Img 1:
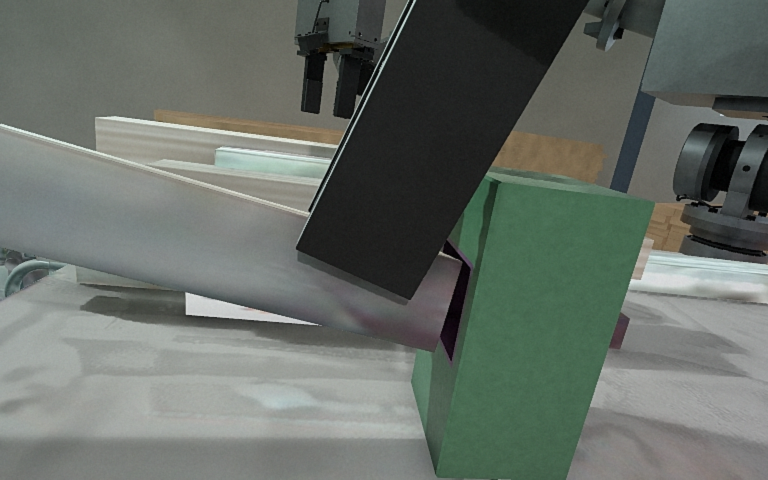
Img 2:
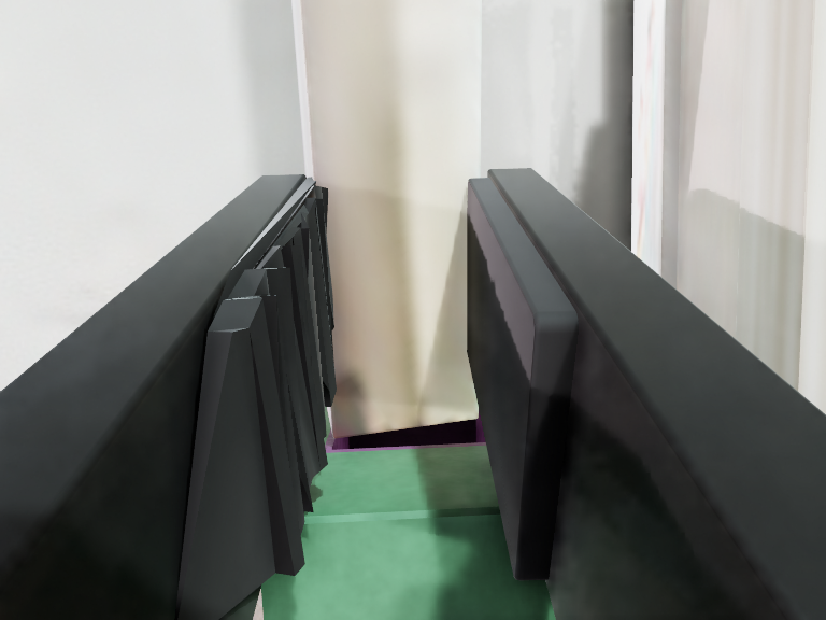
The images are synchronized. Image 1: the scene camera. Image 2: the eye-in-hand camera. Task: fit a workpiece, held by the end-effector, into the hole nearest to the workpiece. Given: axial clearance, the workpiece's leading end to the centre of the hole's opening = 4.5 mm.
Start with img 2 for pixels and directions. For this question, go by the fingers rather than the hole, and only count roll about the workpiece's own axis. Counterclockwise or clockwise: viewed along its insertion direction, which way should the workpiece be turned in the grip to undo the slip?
It should be turned clockwise in the grip.

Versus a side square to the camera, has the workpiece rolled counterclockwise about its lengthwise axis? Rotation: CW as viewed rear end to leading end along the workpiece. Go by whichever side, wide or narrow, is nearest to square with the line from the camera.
Yes

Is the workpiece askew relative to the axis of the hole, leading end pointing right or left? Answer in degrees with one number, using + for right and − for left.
-0.4

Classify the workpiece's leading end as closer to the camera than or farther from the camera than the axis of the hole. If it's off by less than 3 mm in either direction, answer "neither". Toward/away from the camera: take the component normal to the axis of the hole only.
neither

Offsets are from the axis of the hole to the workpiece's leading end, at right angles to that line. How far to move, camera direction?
0.7 mm away from the camera.

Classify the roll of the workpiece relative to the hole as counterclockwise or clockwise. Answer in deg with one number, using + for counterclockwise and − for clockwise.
+11.5

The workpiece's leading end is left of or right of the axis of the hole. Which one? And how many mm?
3.4 mm left

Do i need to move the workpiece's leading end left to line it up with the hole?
No

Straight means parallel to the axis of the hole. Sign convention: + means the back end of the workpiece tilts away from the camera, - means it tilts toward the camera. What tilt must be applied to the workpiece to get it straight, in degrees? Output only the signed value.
+10.1

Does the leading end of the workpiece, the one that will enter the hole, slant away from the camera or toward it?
away
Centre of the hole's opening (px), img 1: (448, 295)
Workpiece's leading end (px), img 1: (435, 296)
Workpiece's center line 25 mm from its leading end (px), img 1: (349, 273)
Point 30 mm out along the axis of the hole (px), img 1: (343, 286)
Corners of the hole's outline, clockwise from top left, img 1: (445, 237), (471, 268), (451, 362), (430, 315)
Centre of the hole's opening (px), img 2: (412, 420)
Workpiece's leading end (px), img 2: (393, 398)
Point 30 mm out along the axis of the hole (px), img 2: (406, 255)
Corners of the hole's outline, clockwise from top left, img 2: (346, 403), (475, 397), (498, 441), (331, 449)
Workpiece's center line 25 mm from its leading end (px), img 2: (388, 261)
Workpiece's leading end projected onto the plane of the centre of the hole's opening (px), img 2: (394, 422)
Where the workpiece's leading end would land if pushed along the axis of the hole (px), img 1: (451, 298)

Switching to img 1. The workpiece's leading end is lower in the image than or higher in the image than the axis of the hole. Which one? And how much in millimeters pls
0.7 mm lower

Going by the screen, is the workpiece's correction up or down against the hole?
The correction is up on the screen.
